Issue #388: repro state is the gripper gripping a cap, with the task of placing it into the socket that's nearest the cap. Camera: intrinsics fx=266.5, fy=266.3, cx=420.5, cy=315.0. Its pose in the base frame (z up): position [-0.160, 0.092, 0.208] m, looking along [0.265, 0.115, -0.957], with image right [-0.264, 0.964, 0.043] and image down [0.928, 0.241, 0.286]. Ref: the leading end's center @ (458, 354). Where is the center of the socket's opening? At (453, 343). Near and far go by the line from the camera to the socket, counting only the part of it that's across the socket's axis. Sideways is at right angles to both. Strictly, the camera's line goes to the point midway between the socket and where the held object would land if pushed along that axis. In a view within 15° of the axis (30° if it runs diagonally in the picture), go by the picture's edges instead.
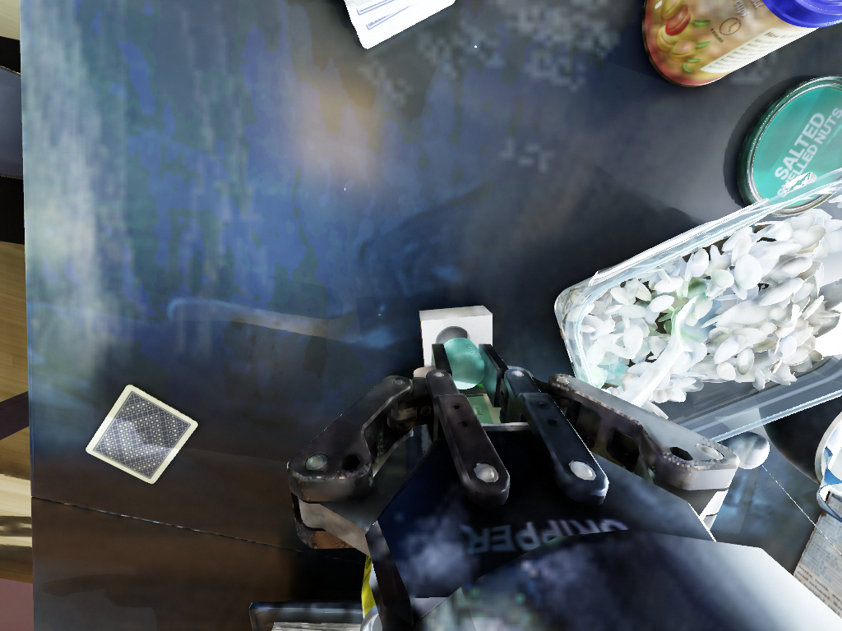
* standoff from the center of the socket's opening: 2.30 cm

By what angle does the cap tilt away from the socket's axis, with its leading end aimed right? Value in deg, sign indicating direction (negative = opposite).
2

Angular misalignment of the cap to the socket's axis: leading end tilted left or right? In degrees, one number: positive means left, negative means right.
-2
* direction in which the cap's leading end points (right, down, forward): [-0.04, -0.37, 0.93]
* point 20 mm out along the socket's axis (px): (457, 354)

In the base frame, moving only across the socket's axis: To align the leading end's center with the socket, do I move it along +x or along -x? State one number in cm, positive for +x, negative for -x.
0.15

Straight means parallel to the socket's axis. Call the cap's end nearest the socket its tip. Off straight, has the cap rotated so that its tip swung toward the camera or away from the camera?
Toward the camera

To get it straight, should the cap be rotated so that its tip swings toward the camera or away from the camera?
Away from the camera
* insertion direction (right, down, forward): [-0.04, -0.29, 0.96]
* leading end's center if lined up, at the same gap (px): (458, 356)

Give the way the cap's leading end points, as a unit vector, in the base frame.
[-0.09, -0.02, -1.00]

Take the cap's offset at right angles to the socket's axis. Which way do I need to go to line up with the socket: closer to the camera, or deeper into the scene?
Deeper into the scene.

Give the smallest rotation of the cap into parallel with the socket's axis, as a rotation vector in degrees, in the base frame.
[1, -5, 0]
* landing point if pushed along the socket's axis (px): (452, 341)
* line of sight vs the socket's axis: 24 deg
